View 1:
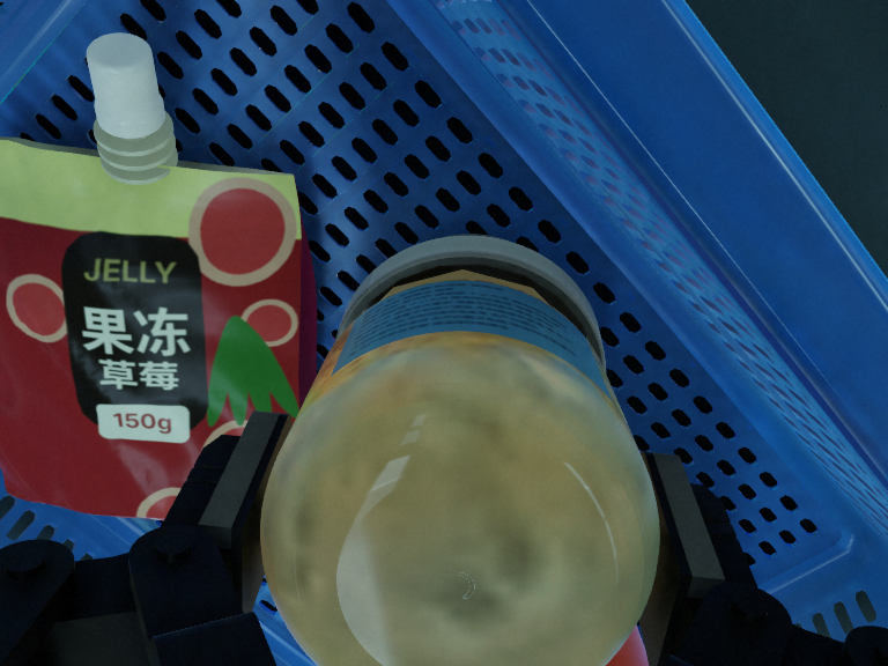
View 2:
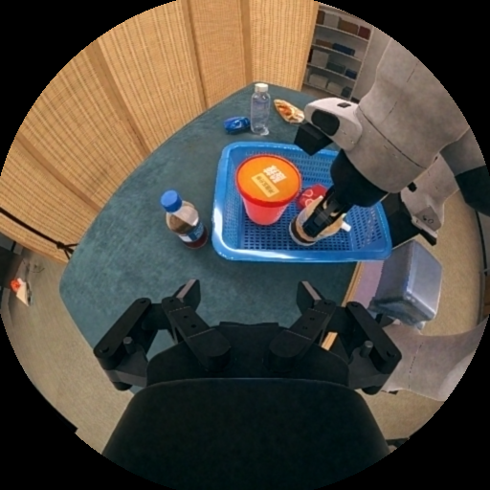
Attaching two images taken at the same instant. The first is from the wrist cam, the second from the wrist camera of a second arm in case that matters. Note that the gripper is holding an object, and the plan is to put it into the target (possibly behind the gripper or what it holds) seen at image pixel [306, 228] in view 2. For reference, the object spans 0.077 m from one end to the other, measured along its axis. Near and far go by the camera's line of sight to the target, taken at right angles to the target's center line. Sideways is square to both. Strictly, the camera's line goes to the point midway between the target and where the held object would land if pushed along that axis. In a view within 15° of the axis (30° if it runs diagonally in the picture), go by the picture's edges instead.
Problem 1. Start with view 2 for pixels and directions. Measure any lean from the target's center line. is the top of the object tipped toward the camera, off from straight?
yes
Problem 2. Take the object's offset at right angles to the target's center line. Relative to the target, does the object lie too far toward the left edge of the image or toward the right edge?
It lies too far toward the right edge.
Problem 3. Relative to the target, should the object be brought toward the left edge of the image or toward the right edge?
It should be brought toward the left edge.
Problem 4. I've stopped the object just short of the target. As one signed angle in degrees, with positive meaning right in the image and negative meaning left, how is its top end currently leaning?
11°
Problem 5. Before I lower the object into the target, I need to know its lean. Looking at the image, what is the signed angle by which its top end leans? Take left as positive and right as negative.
-11°
